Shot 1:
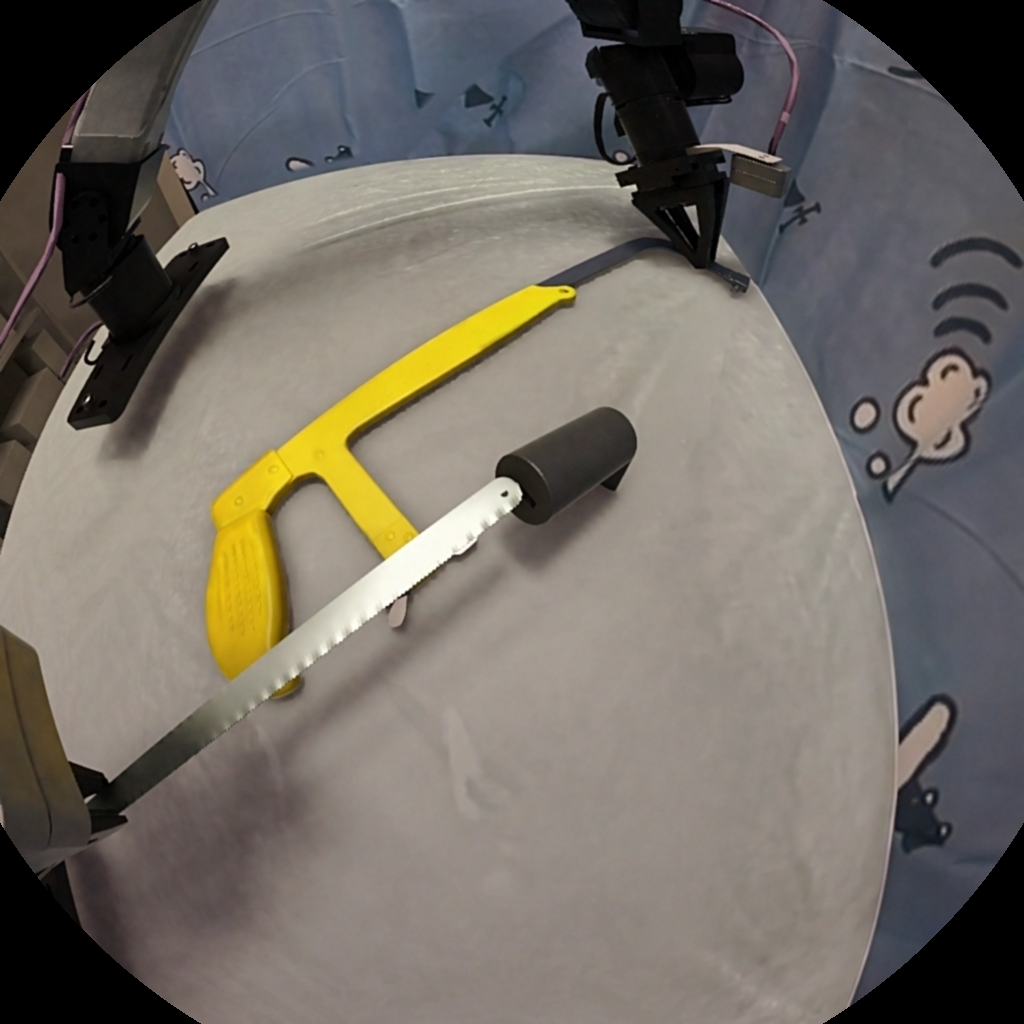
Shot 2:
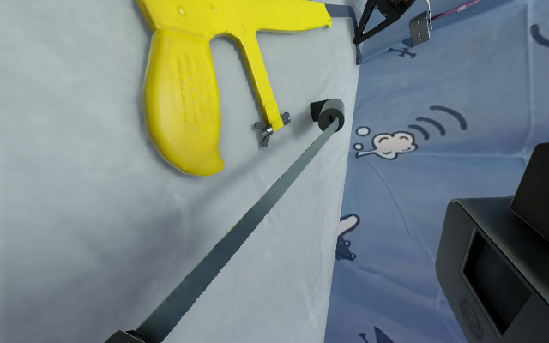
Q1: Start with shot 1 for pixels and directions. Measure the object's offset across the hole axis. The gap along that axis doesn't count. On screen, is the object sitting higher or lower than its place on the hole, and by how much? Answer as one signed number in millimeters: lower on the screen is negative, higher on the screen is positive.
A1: +3 mm
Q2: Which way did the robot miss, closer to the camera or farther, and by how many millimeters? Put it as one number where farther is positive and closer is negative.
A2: -8 mm
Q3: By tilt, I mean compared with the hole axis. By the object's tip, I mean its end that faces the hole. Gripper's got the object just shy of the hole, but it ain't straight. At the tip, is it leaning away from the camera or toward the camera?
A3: Toward
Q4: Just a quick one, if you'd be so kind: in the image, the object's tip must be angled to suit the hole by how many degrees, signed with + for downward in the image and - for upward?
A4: +5°
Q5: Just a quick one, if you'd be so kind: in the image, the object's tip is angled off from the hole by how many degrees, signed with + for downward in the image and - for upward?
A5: -5°
